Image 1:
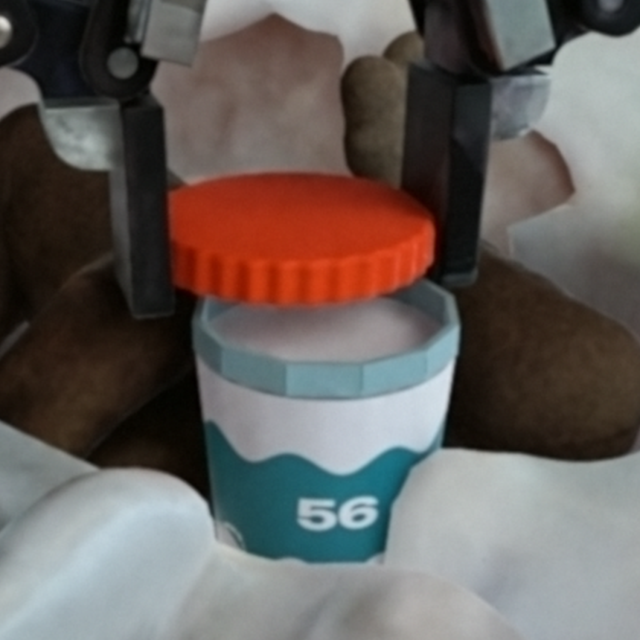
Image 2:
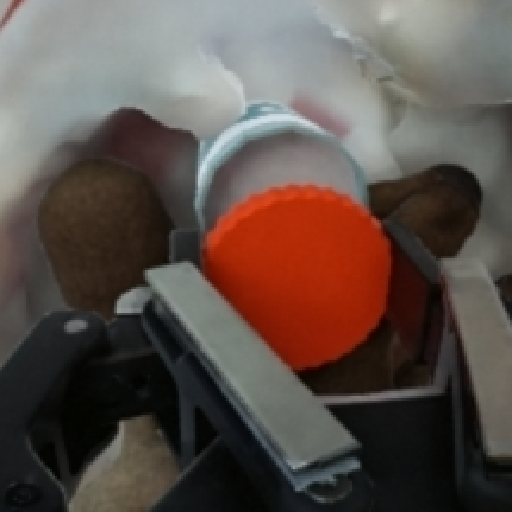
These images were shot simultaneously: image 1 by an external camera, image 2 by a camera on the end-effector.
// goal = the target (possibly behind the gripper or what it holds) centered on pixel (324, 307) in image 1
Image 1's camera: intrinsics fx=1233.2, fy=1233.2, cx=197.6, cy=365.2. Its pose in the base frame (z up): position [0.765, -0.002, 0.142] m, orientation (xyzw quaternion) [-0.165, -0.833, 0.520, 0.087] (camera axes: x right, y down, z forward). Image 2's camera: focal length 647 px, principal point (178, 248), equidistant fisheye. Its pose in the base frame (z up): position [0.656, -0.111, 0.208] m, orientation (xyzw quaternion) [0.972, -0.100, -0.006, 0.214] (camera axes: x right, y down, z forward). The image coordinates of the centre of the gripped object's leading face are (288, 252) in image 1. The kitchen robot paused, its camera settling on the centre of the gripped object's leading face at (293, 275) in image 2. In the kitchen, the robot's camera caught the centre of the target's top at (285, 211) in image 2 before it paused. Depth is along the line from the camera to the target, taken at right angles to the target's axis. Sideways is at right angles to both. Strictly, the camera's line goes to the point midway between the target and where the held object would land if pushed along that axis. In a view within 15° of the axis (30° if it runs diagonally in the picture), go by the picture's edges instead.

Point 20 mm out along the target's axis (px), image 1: (326, 196)
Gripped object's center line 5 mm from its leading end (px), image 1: (288, 226)
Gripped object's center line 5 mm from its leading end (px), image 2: (297, 284)
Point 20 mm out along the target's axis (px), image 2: (301, 243)
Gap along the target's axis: 4 mm
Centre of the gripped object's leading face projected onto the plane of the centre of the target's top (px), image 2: (290, 268)
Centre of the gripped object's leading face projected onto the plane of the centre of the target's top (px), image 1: (287, 274)

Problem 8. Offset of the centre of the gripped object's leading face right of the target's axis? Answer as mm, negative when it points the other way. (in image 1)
-7

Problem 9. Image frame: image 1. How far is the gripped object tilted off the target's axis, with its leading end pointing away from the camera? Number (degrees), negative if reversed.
-0.8

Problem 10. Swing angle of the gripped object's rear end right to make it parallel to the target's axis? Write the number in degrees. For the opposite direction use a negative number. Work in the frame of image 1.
-0.5

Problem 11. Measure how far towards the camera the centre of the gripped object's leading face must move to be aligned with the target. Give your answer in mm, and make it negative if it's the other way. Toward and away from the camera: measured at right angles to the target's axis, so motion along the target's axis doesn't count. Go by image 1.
15

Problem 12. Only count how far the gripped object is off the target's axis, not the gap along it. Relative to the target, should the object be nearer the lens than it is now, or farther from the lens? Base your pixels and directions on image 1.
Nearer
